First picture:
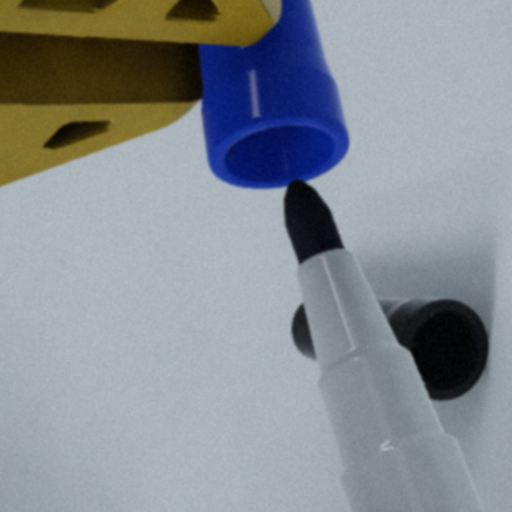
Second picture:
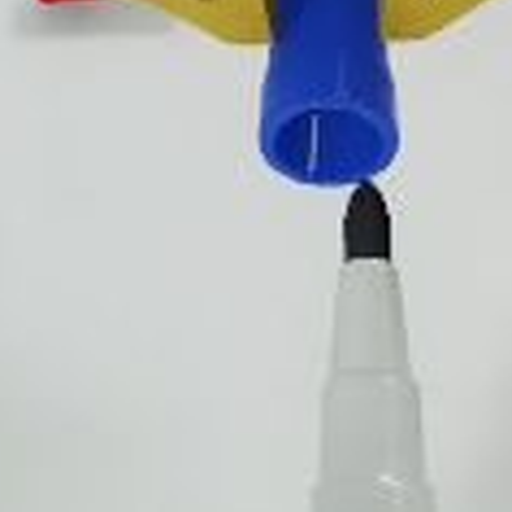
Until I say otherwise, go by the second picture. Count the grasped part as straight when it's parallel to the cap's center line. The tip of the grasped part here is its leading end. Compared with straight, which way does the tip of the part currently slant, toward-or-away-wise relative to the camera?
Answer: Toward the camera
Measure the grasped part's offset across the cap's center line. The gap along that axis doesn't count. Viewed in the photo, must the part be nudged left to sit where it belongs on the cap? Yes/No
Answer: Yes
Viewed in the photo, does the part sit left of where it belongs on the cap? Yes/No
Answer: No
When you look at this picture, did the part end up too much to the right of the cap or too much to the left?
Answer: right
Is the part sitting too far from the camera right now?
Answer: No
